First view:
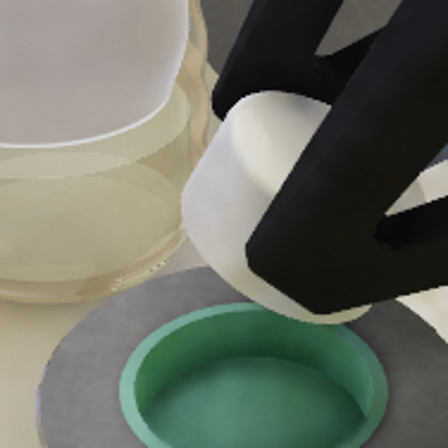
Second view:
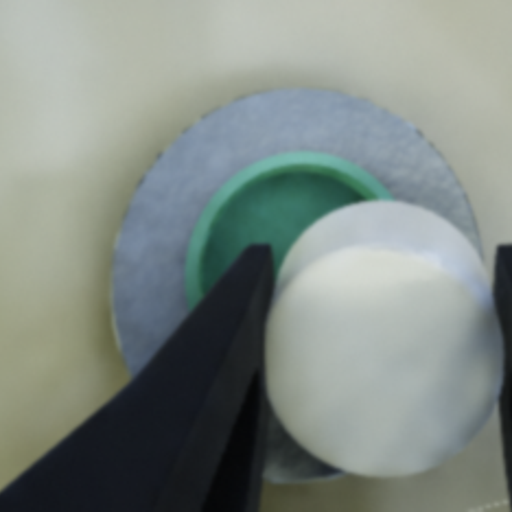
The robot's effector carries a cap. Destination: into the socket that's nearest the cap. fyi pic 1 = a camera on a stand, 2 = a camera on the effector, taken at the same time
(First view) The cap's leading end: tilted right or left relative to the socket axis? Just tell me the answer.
left
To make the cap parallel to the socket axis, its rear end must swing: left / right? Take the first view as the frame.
left
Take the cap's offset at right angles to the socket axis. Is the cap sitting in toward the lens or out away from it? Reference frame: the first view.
out
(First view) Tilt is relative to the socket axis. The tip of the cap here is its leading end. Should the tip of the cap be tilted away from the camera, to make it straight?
No
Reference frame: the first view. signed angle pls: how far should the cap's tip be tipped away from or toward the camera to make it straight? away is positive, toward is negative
-5°
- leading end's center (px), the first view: (281, 240)
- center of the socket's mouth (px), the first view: (253, 382)
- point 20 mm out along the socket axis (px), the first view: (253, 263)
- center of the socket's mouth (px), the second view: (303, 268)
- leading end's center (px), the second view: (382, 306)
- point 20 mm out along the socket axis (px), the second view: (313, 264)
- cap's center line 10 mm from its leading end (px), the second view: (382, 343)
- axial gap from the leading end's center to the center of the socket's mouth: 16.3 mm
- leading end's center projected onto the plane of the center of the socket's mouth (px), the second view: (366, 305)
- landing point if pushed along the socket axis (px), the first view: (279, 333)
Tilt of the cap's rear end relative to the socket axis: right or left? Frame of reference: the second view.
left
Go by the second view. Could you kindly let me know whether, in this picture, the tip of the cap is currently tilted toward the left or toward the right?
The tip is tilted toward the right.
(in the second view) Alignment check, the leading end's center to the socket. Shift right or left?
left
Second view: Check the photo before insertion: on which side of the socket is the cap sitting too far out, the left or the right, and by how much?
The right, 10.1 mm
